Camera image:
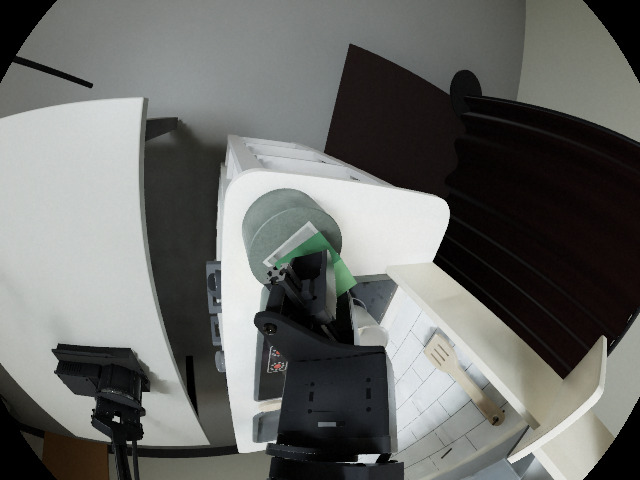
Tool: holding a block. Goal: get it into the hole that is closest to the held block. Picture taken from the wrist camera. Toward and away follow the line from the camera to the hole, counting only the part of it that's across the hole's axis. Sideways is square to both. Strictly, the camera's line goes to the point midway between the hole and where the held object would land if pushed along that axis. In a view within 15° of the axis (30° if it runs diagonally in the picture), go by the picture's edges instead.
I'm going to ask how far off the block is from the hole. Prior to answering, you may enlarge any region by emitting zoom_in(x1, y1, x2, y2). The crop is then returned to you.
zoom_in(240, 170, 370, 300)
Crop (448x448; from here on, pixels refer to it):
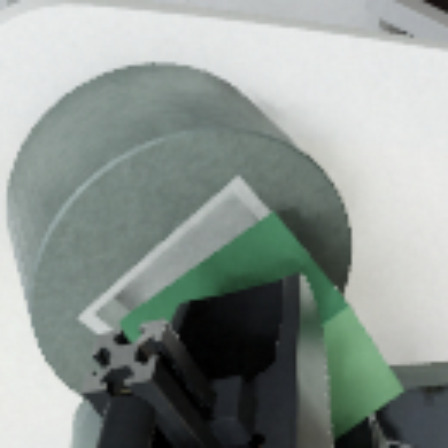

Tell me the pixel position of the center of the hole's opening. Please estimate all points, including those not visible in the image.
(199, 289)

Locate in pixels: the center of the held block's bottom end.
(226, 305)

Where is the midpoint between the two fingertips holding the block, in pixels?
(292, 360)

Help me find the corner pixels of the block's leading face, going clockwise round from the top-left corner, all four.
(118, 320), (273, 210), (327, 292), (184, 392)

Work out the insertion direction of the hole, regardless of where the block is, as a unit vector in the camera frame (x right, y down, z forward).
[-0.38, -0.47, 0.80]

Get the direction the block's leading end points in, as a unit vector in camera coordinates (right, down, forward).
[-0.36, -0.46, 0.81]

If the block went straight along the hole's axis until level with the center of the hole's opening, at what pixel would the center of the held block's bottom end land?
(211, 281)

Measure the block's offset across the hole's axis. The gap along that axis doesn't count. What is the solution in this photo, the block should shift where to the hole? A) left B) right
A

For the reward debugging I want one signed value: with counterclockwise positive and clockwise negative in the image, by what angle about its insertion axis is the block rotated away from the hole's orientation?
-6°

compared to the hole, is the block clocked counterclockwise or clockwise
clockwise

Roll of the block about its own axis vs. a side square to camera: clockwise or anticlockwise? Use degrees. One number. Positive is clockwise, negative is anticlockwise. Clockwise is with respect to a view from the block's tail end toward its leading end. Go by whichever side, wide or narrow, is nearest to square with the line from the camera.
-6
